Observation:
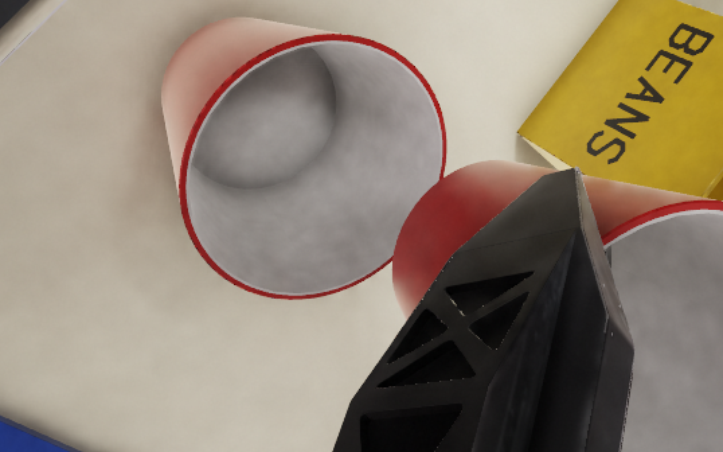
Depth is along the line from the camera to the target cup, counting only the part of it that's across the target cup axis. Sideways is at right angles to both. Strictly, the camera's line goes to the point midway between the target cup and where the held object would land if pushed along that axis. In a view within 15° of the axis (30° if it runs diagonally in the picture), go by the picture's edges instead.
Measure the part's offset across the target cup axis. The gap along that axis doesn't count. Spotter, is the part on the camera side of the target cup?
No

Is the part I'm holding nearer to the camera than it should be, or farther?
It's farther than it should be.

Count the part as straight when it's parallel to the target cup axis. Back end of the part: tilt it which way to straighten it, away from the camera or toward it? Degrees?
Away from the camera, 6°
